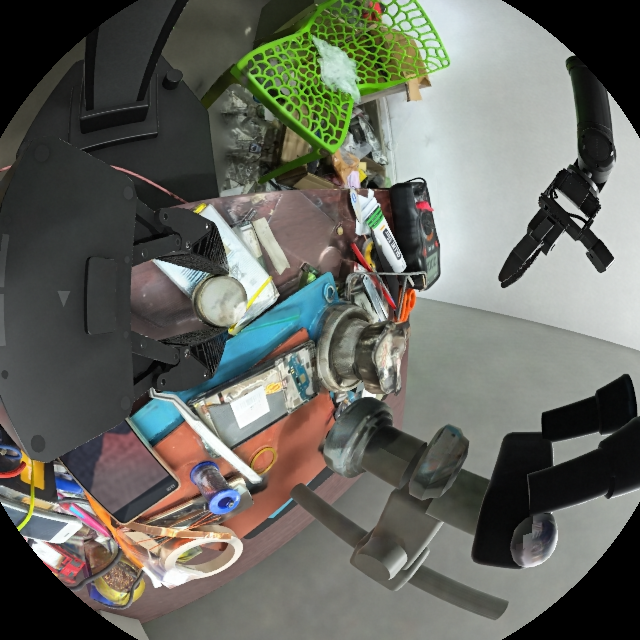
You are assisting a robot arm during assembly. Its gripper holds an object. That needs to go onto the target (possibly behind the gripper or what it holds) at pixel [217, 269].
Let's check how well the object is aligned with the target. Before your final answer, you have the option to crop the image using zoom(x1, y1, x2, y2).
zoom(60, 160, 350, 450)
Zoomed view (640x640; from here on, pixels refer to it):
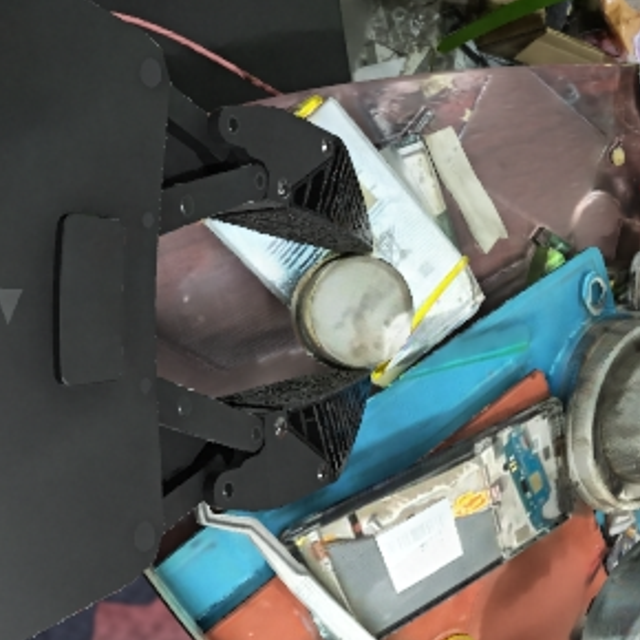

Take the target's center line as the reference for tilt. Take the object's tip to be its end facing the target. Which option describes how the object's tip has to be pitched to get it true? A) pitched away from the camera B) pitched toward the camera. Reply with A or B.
B

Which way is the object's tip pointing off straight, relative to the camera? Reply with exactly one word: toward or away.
away
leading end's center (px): (345, 311)
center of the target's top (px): (346, 241)
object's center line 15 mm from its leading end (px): (358, 311)
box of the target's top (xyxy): [202, 93, 466, 380]
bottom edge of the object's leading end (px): (334, 368)
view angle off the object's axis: 16 degrees
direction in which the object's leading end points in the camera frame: [-0.64, -0.06, 0.77]
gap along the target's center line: 12.2 mm
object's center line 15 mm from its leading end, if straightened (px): (361, 318)
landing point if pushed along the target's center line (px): (334, 307)
